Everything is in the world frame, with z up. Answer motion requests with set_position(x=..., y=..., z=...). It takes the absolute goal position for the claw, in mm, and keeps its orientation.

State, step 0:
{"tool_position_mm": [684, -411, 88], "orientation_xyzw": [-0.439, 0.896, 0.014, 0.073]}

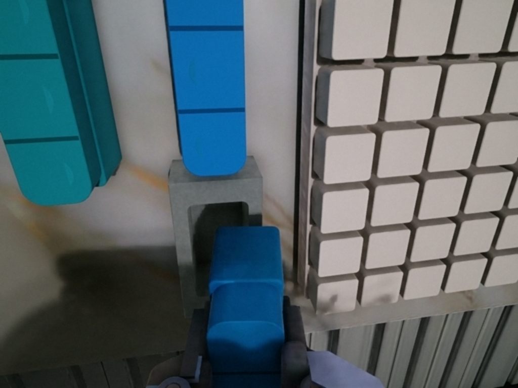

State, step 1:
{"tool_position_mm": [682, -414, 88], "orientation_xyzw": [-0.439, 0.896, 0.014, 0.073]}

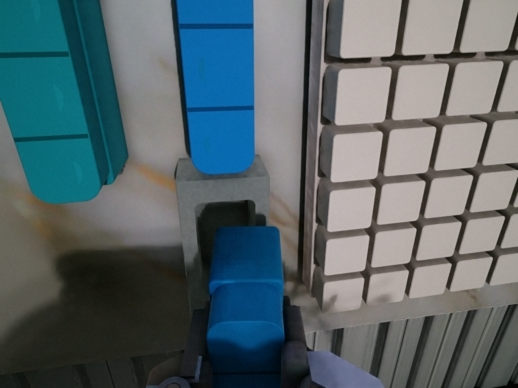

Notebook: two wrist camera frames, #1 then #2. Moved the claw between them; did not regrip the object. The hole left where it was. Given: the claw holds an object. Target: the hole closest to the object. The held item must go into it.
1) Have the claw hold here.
set_position(x=682, y=-414, z=88)
